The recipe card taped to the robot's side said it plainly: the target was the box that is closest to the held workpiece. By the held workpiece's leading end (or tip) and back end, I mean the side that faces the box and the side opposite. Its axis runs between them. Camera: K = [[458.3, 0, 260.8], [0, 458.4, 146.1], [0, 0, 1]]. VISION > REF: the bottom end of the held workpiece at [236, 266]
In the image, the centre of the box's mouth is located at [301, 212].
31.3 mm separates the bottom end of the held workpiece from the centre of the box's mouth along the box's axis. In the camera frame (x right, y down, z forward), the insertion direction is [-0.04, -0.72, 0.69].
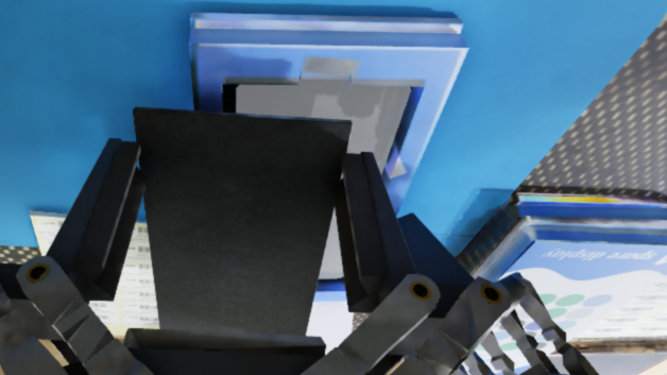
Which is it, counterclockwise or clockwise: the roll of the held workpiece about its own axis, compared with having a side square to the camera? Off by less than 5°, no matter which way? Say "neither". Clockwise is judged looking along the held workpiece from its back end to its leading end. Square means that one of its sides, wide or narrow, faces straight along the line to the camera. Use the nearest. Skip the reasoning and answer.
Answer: neither
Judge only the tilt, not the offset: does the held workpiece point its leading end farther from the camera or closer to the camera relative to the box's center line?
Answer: Farther
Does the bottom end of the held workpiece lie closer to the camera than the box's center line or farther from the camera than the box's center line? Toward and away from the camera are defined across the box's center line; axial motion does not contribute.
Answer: Closer
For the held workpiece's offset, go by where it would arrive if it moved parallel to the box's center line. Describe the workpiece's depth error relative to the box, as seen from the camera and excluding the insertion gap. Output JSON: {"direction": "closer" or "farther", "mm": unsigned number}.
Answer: {"direction": "closer", "mm": 3.4}
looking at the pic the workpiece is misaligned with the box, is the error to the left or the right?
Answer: to the left
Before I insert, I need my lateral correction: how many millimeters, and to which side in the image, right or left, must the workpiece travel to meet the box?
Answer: 33.9 mm, right
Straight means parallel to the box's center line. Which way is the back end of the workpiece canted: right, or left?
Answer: It's canted left.
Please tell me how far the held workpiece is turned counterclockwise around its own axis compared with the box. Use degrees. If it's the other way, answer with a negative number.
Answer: -1
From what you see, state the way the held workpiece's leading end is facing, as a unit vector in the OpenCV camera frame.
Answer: [0.02, -0.60, 0.80]
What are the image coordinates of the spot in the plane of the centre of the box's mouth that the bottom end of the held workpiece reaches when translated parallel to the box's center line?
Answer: [236, 212]
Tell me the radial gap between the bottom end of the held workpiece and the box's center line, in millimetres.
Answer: 34.1
